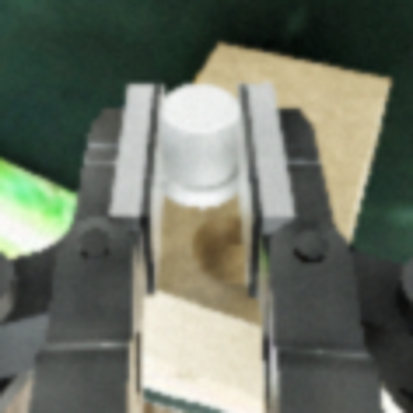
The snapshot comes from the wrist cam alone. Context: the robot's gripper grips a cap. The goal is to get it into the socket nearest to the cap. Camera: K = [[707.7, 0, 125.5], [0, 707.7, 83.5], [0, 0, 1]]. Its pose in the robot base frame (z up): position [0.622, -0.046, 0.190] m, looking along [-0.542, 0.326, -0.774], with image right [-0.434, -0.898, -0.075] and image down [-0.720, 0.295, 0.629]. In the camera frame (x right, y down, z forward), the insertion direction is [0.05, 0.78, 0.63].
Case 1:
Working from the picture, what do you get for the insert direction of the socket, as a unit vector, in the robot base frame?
[-0.92, 0.39, 0.00]

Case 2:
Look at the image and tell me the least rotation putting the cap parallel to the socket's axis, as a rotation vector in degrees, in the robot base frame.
[0, -1, 0]

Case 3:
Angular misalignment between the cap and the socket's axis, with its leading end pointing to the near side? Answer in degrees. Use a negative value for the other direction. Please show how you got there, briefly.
If it were straight, the cap would be seen about 44° from end-on
It's seen about 45° from end-on
Its back end leans 45 - 44 = 1° to the far side, so its leading end points to the near side
Final answer: 1

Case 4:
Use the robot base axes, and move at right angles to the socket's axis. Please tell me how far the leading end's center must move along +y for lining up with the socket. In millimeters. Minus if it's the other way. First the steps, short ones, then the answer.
Move right ≈ 8.4 mm, along [-0.39, -0.92, 0.06]
Move to the far side ≈ 2.9 mm, along [-0.02, -0.05, -1.00]
y: 8.4 × -0.92 + 2.9 × -0.05 = -7.9 mm
Final answer: -7.9

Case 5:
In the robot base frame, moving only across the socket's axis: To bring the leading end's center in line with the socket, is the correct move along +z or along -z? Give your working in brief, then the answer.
Move right ≈ 8.4 mm, along [-0.39, -0.92, 0.06]
Move to the far side ≈ 2.9 mm, along [-0.02, -0.05, -1.00]
z: 8.4 × 0.06 + 2.9 × -1.0 = -2.4 mm
Final answer: -z

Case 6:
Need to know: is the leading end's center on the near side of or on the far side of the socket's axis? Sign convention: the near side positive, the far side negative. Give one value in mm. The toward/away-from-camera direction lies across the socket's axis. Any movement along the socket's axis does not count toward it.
2.9

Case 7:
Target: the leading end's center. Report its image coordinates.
[198, 175]

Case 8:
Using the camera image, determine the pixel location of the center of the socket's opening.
[234, 247]

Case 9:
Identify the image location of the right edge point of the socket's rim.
[277, 250]

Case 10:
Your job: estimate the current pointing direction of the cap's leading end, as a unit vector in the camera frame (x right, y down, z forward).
[0.05, 0.79, 0.62]

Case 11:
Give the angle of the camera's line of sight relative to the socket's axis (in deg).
38 degrees

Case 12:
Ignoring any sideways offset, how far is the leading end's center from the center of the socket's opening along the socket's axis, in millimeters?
26.6 mm

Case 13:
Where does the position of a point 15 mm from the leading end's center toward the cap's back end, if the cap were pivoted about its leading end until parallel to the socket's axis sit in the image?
[199, 122]

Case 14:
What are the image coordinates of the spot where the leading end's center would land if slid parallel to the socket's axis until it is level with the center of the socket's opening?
[197, 254]
